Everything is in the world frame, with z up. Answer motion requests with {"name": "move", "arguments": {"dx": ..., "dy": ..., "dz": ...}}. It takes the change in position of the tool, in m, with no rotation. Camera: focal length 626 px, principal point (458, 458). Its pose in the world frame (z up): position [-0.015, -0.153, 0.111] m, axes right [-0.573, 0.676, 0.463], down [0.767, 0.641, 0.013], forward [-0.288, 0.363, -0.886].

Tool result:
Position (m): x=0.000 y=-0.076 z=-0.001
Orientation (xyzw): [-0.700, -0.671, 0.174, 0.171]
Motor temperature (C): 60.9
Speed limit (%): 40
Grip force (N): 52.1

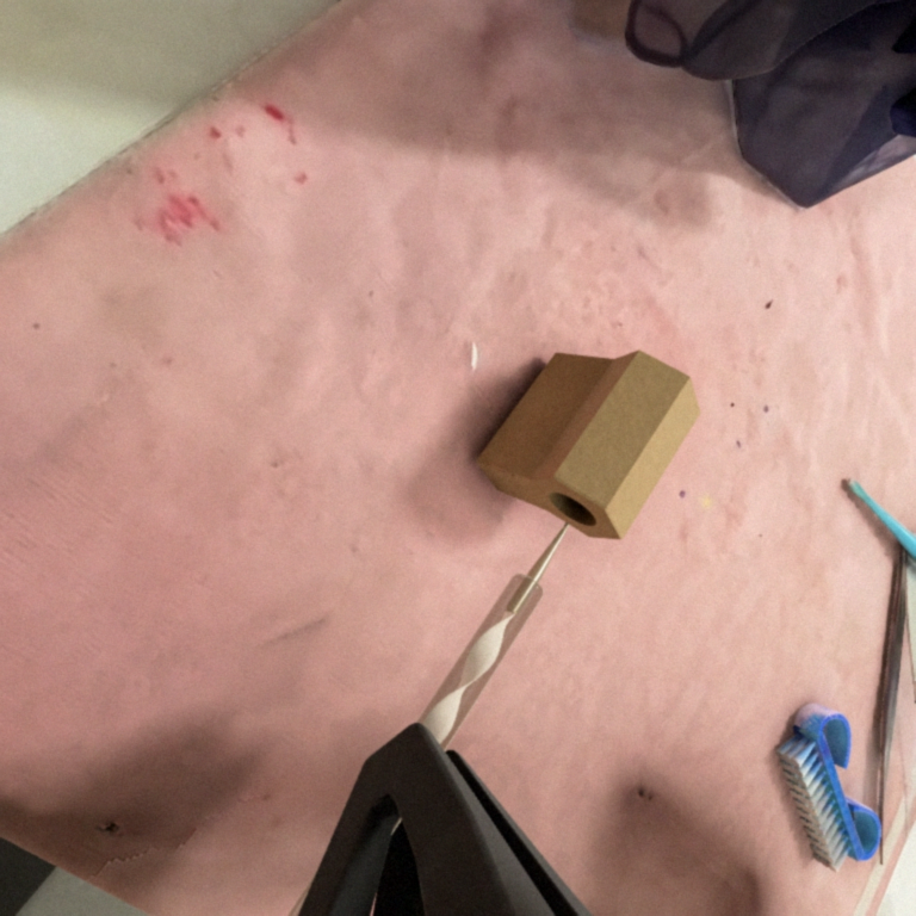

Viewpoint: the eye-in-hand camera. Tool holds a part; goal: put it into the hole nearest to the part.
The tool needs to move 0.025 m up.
{"name": "move", "arguments": {"dx": 0.000, "dy": 0.000, "dz": 0.025}}
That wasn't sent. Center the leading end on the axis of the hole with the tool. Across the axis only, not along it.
{"name": "move", "arguments": {"dx": 0.000, "dy": 0.002, "dz": -0.005}}
